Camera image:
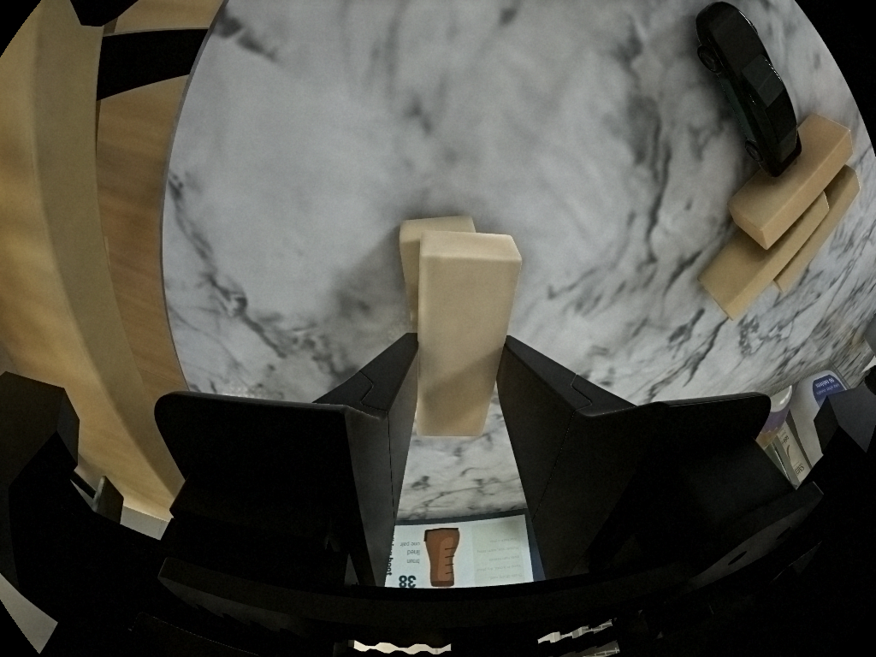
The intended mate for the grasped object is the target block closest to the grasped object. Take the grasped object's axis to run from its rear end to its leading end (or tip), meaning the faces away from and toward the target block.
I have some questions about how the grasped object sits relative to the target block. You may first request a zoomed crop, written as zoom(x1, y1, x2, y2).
zoom(270, 110, 620, 460)
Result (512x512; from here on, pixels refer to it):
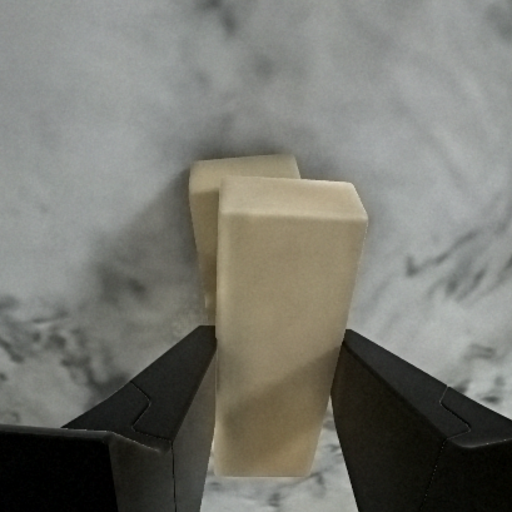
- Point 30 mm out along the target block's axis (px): (263, 413)
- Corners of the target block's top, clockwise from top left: (186, 190), (304, 181), (303, 403), (222, 409)
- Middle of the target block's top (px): (255, 317)
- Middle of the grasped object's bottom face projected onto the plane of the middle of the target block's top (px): (268, 295)
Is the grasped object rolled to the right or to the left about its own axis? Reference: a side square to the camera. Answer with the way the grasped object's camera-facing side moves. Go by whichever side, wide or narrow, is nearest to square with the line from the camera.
Right
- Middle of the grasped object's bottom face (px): (272, 331)
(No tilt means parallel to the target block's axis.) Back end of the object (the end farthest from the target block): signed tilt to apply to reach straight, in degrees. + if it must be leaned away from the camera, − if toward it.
4°
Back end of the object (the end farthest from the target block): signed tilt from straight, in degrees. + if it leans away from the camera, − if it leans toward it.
-4°
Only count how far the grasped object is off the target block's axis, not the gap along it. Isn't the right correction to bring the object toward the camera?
No
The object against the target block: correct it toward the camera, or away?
away
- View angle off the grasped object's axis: 41°
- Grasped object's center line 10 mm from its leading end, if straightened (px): (275, 364)
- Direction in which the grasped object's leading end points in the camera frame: [-0.02, -0.63, 0.77]
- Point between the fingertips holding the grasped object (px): (269, 350)
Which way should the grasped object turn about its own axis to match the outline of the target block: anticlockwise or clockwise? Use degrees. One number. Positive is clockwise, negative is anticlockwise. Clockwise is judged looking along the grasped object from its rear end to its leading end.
-7
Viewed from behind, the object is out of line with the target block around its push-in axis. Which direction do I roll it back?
Counterclockwise
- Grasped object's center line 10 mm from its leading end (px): (274, 362)
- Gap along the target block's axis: 12.4 mm
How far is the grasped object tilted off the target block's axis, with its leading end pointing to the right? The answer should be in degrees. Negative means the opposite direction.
+1
